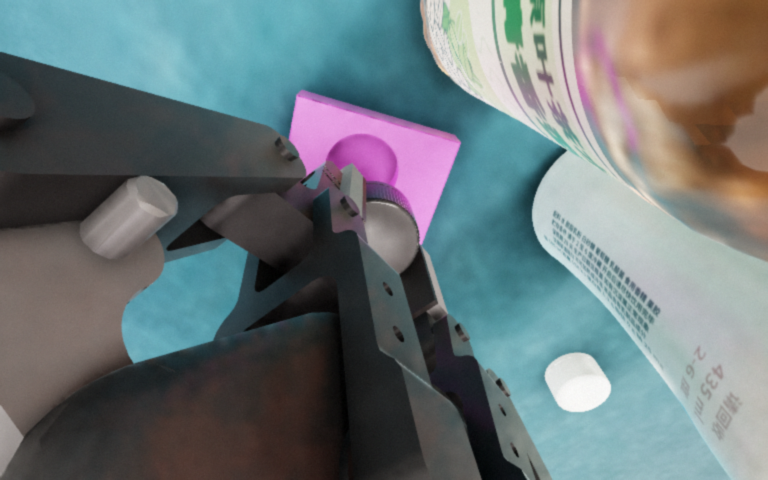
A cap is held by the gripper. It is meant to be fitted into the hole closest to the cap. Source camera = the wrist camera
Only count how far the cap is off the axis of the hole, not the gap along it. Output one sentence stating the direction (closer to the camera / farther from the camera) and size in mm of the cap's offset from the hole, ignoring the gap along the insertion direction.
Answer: The cap is 6 mm farther from the camera.
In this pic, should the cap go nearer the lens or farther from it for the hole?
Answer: Nearer
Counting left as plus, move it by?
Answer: 4 mm
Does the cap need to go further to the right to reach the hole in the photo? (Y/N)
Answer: N
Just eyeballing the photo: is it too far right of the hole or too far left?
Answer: It's too far right.
